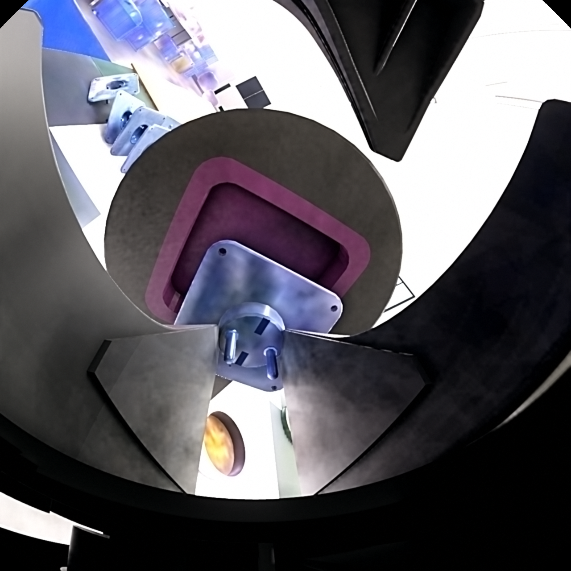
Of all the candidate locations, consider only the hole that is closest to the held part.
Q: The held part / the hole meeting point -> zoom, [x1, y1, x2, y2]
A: [120, 100, 450, 430]
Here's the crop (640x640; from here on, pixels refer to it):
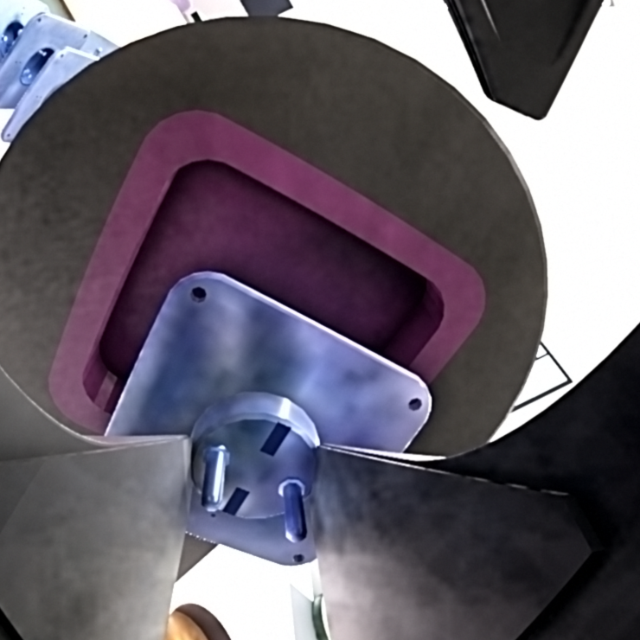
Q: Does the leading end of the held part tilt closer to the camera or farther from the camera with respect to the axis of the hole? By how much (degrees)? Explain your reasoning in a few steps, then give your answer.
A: Leading end at (254, 441)
20 mm back along its center line: (254, 495)
If it were straight, that would be at (253, 504)
The difference has a component of 8.4 px closer to the camera
At about 3.29 px/mm, that's 8.4 / 3.29 = 2.6 mm
Its rear end leans asin(2.6 / 20) = 7° that way, so its leading end points farther from the camera
=> Farther, 7 deg
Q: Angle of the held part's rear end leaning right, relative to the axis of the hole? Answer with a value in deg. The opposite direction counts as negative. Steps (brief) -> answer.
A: Leading end at (254, 441)
20 mm back along its center line: (254, 495)
If it were straight, that would be at (253, 504)
The difference has a component of 1.3 px right
At about 4.88 px/mm, that's 1.3 / 4.88 = 0.3 mm
Its rear end leans asin(0.3 / 20) = 1° that way, so its leading end points left
=> 1
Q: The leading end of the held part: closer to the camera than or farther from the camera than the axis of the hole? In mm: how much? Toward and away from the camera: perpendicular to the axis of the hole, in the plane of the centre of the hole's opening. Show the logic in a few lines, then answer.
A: Leading end at (254, 441), hole at (254, 350)
Gap along the axis ≈ 7.7 mm
Pushed straight in, it lands at (255, 421)
Its miss has a component of 70.9 px farther from the camera
Scale that way ≈ 3.48 px/mm
Offset = 70.9 / 3.48 = 20.4 mm
=> Farther, 20.4 mm
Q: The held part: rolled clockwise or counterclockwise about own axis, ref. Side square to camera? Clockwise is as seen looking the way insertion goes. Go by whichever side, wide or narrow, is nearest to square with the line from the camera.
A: Clockwise
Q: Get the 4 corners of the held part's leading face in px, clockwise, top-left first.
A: (188, 255), (442, 388), (304, 567), (85, 483)
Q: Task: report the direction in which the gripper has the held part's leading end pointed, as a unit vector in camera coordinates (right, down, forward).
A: [-0.11, -0.41, 0.91]
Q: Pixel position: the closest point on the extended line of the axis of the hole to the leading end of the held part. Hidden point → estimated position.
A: (253, 368)
